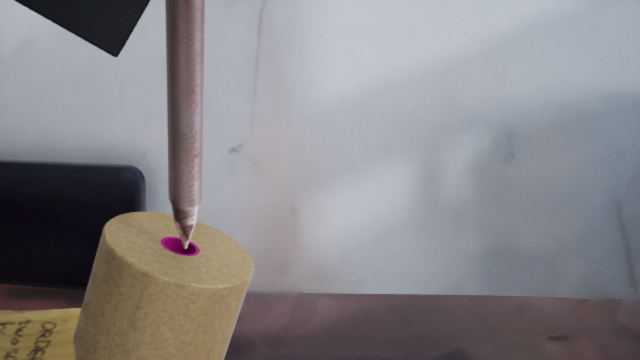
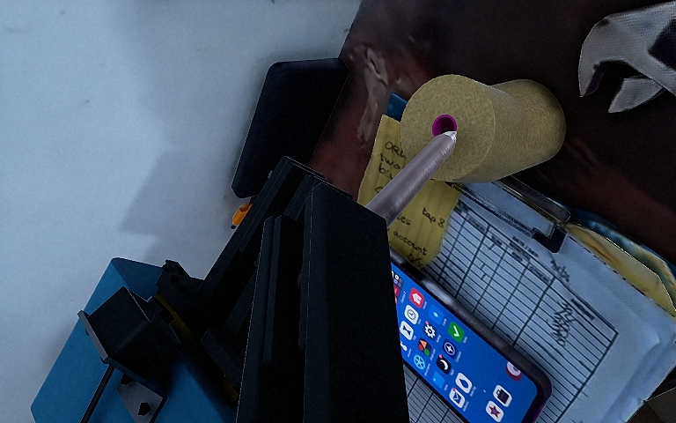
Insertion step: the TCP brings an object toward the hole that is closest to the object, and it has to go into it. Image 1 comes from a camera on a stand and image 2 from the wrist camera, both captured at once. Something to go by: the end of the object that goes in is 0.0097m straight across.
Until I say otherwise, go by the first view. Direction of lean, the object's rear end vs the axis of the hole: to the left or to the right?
Left
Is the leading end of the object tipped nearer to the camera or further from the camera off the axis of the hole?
Further
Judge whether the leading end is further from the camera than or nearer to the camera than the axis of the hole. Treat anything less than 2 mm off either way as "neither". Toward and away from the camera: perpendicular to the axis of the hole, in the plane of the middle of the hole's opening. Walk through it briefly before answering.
The first view: leading end at (185, 247), hole at (180, 246)
The second view: leading end at (455, 132), hole at (444, 128)
Let g be the gap along the axis, d the offset away from the first view's camera, and s the offset to the right in the first view
s ≈ 1.7 mm
In the first view it looks -0.1 mm out along the axis: 0.91 g + 0.41 d = -0.1
In the second view it looks -5.3 mm out along the axis: 0.48 g + 0.84 d - 0.26 s = -5.3
Solving: g = 3.4 mm, d = -7.7 mm
Final answer: Nearer
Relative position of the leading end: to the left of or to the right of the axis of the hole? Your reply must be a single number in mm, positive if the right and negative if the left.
1.7
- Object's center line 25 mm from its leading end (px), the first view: (185, 186)
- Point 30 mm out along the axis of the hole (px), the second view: (410, 121)
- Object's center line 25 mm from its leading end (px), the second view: (440, 148)
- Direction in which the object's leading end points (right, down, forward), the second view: [0.42, -0.38, 0.82]
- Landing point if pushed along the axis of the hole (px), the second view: (458, 132)
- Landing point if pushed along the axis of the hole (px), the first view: (182, 257)
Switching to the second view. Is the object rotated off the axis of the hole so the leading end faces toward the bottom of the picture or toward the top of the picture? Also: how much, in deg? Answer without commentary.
18° up
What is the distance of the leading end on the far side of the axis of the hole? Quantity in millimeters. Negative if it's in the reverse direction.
-7.9
